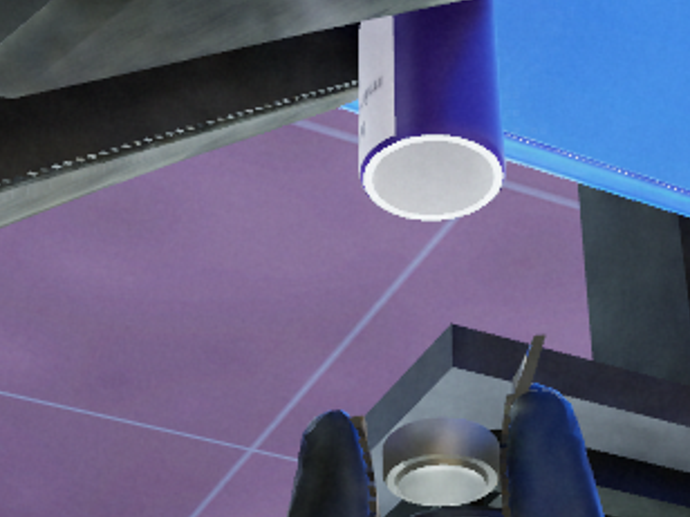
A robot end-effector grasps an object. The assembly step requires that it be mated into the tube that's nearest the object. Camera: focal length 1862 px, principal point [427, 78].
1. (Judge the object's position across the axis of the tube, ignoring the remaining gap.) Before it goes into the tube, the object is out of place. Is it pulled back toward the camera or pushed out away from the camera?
Pulled back
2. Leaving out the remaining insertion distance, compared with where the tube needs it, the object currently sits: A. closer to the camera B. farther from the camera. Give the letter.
A
